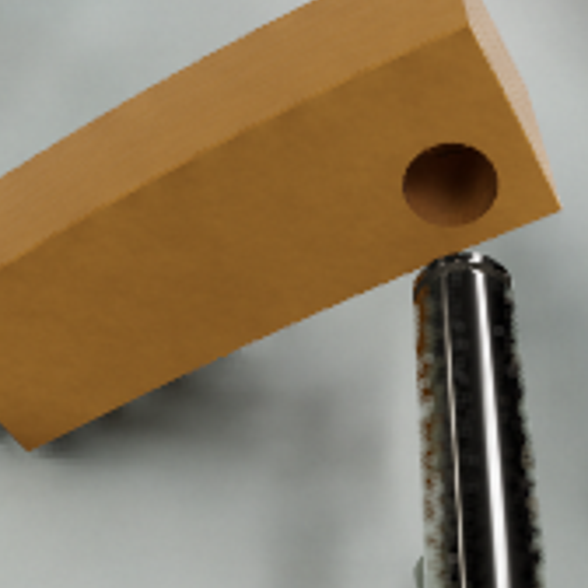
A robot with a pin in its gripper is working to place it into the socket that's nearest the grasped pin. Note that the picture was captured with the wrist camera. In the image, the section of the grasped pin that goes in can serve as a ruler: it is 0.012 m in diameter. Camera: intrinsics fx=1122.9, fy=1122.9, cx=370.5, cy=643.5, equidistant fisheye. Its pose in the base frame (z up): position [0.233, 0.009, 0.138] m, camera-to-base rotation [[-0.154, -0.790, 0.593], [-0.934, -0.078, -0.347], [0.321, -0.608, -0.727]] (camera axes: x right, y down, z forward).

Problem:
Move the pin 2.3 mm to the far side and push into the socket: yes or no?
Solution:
No. Tilt the pin's back end 10 degrees to the near side, pivoting on its leading end. Then make that move, and push it straight in.

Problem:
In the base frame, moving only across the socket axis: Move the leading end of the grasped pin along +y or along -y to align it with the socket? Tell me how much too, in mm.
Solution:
1.0 mm -y

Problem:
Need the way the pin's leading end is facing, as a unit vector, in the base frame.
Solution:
[0.98, -0.10, 0.17]

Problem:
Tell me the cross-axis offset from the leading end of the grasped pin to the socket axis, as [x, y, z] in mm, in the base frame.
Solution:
[-0.2, -1.0, -2.1]

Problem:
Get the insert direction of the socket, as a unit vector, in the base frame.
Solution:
[0.99, -0.17, 0.00]

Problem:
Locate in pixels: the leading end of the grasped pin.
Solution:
(462, 286)

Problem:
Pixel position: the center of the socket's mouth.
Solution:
(450, 185)

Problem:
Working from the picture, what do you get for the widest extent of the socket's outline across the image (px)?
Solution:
96

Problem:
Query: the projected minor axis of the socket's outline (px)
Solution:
83

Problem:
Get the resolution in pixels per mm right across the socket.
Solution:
7.0

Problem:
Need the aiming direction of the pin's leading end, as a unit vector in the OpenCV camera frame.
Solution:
[-0.01, -0.87, 0.49]

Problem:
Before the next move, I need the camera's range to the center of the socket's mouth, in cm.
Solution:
16.6 cm

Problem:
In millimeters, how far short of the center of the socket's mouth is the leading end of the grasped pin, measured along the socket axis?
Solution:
31.9 mm

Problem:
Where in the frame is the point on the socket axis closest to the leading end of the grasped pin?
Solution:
(463, 302)

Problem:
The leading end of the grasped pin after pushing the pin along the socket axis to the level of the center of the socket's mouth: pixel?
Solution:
(449, 171)

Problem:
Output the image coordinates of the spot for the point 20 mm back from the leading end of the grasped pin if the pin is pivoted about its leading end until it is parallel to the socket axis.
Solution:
(473, 385)
